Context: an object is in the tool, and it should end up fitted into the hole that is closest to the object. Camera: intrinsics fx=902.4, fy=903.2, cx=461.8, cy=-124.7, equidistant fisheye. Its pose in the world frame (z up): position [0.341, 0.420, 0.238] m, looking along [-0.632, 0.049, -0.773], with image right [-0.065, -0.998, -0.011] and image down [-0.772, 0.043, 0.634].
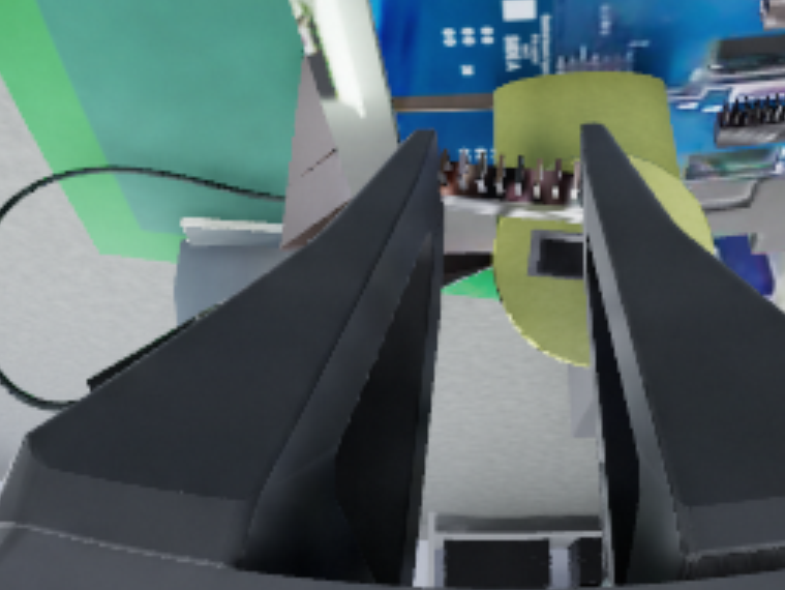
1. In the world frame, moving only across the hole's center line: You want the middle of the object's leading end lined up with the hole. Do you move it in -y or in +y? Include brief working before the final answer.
Move right ≈ 15.6 mm, along [0.00, -1.00, 0.01]
Move down in the image ≈ 6.4 mm, along [-0.35, 0.01, 0.94]
y: 15.6 × -1.0 + 6.4 × 0.01 = -15.5 mm
Answer: -y

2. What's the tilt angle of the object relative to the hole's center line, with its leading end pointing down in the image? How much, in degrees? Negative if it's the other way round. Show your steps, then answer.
Leading end at (513, 200)
10 mm back along its center line: (510, 181)
If it were straight, that would be at (512, 188)
The difference has a component of 7.8 px up in the image
At about 7.12 px/mm, that's 7.8 / 7.12 = 1.1 mm
Its rear end leans asin(1.1 / 10) = 6° that way, so its leading end points down in the image
Answer: 6

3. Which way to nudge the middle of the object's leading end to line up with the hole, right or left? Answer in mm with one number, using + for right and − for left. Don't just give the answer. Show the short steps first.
Leading end at (513, 200), hole at (604, 258)
Gap along the axis ≈ 27.8 mm
Pushed straight in, it lands at (514, 226)
Its miss has a component of 89.2 px left
Scale that way ≈ 5.73 px/mm
Offset = 89.2 / 5.73 = 15.6 mm
Answer: 15.6

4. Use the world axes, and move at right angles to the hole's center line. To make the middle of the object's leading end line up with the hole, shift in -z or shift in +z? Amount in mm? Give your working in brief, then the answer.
Move right ≈ 15.6 mm, along [0.00, -1.00, 0.01]
Move down in the image ≈ 6.4 mm, along [-0.35, 0.01, 0.94]
z: 15.6 × 0.01 + 6.4 × 0.94 = 6.2 mm
Answer: +z, 6.2 mm

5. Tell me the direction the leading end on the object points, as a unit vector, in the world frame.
[-0.97, -0.02, -0.24]

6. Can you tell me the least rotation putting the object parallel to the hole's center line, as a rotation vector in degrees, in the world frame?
[1, -6, -1]

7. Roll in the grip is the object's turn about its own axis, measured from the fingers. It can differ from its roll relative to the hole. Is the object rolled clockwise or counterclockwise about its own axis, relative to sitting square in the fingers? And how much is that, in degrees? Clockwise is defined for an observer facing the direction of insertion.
Clockwise, 7°

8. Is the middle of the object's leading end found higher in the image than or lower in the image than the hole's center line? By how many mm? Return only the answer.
Higher, 6.4 mm

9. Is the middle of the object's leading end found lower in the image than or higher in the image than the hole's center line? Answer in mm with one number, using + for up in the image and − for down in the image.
6.4

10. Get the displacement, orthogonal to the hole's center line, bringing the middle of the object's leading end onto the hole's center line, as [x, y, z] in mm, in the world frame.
[-2.3, -15.5, 6.1]

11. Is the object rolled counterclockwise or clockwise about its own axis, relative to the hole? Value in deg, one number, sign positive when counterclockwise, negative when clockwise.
0

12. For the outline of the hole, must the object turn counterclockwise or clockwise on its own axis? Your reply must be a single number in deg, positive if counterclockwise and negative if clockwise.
0
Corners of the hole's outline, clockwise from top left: (541, 232), (671, 241), (668, 282), (537, 273)
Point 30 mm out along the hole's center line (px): (623, 237)
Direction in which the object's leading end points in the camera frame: [0.09, 0.59, 0.80]
